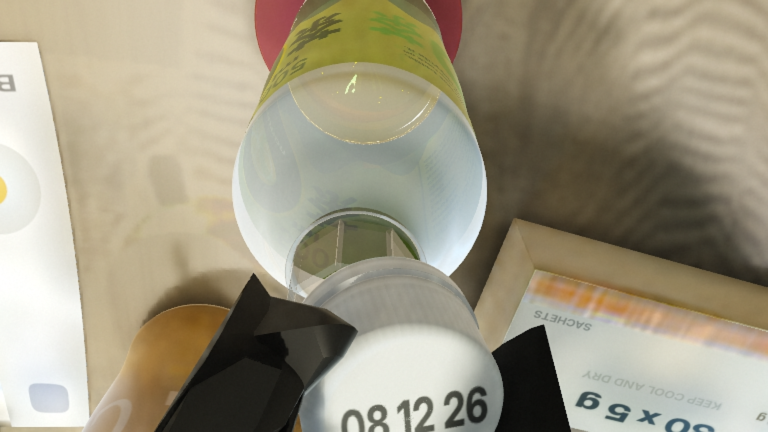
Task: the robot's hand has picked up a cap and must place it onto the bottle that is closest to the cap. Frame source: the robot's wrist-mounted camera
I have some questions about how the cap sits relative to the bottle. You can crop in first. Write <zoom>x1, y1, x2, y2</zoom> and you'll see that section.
<zoom>150, 32, 550, 432</zoom>
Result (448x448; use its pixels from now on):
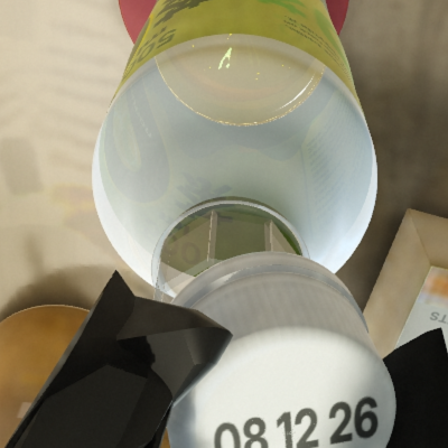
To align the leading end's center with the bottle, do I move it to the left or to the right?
left
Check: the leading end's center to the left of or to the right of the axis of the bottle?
right
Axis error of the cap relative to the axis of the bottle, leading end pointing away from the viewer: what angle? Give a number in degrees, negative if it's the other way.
3
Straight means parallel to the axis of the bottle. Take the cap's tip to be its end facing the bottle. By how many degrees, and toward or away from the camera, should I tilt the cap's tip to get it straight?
3 degrees, toward the camera.
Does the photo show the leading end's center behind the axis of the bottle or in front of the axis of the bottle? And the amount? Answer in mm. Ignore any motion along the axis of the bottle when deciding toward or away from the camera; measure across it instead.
in front, 3 mm
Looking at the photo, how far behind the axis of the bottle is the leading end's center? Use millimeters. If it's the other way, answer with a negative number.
-3
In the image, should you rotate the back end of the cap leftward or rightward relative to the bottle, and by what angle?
Leftward, 10°
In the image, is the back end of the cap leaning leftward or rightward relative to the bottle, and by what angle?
Rightward, 10°
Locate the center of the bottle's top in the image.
x=226, y=328
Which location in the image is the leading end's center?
x=258, y=344
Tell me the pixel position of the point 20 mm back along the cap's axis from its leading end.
x=287, y=427
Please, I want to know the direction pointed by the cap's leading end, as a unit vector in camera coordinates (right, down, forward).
[-0.19, -0.39, 0.90]
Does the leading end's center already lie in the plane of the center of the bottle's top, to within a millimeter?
no
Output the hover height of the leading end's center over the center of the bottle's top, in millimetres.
8 mm
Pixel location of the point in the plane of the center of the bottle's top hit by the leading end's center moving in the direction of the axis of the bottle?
x=257, y=312
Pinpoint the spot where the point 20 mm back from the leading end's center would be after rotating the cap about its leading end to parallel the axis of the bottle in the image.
x=259, y=434
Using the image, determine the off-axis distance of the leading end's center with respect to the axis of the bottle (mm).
6 mm
